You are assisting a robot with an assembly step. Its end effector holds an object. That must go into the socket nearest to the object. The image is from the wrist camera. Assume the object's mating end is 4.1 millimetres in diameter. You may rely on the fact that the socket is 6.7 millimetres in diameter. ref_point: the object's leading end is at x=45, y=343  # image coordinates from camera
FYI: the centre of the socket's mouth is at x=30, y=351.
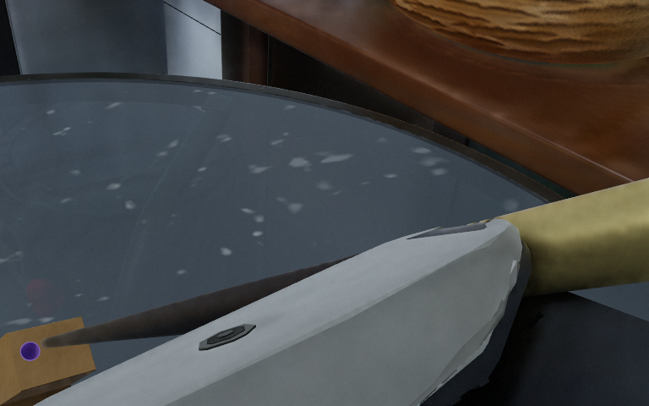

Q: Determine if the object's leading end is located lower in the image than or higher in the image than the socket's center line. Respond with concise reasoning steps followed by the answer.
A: Leading end at x=45, y=343, socket at x=30, y=351
Gap along the axis ≈ 24.2 mm
Pushed straight in, it lands at x=23, y=359
Its miss has a component of 9.2 px down in the image
Scale that way ≈ 2.6 px/mm
Offset = 9.2 / 2.6 = 3.5 mm
=> Lower
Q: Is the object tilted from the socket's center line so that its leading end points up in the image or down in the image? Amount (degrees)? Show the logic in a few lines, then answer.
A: Leading end at x=45, y=343
50 mm back along its center line: x=86, y=335
If it were straight, that would be at x=100, y=302
The difference has a component of 34.1 px down in the image
At about 3.18 px/mm, that's 34.1 / 3.18 = 10.7 mm
Its tail end leans asin(10.7 / 50) = 12° that way, so its leading end points up in the image
=> Up, 12°
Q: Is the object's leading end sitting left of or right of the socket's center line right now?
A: Left
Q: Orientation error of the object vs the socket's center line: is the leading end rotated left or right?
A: Right
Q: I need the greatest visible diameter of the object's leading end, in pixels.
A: 11 px
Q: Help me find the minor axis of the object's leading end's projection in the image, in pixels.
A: 10 px
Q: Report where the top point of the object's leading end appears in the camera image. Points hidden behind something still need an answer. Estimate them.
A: x=46, y=338
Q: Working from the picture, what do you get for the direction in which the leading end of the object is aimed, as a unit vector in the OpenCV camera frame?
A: [-0.59, 0.22, 0.78]
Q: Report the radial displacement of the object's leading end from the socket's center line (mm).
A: 3.9 mm
